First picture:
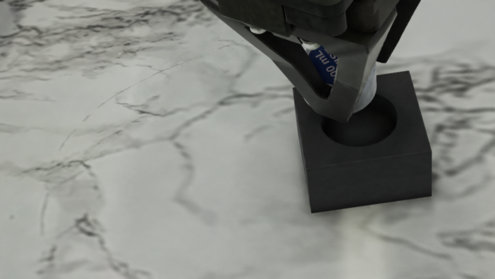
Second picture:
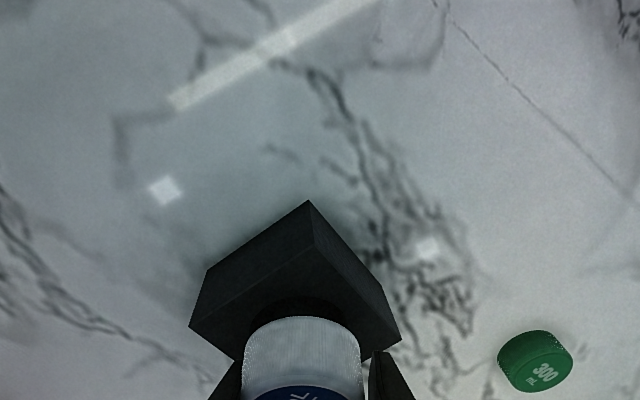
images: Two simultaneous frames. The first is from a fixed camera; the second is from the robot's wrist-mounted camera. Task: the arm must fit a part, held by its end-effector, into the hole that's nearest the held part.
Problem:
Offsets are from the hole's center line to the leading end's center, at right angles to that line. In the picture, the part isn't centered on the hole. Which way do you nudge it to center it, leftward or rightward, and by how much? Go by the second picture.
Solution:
Leftward, 1 mm

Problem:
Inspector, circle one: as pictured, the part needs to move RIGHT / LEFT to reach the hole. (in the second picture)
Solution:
Left

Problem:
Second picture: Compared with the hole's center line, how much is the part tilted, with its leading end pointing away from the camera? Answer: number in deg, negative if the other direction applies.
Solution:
-4.8

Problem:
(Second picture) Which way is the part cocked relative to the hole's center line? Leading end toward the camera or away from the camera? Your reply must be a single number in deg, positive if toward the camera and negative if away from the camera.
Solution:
4.8

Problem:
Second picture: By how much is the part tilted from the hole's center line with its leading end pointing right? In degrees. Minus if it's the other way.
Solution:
4.1

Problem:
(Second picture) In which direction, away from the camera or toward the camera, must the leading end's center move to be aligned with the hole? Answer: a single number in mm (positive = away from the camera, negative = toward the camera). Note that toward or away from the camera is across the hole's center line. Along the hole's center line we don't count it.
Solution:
9

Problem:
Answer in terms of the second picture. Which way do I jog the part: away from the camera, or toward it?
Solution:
away
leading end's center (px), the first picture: (338, 86)
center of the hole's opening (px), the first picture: (358, 118)
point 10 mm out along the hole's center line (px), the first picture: (357, 100)
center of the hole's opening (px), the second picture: (299, 334)
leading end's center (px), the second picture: (302, 353)
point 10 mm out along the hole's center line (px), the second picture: (300, 362)
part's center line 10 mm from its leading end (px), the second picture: (301, 391)
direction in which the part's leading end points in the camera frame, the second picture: [-0.02, -0.52, 0.86]
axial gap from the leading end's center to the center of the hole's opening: 14 mm
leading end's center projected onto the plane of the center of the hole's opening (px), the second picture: (300, 314)
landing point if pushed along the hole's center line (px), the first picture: (340, 111)

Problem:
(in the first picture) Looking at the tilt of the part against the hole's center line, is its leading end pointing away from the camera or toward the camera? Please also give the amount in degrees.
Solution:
away, 5.9°
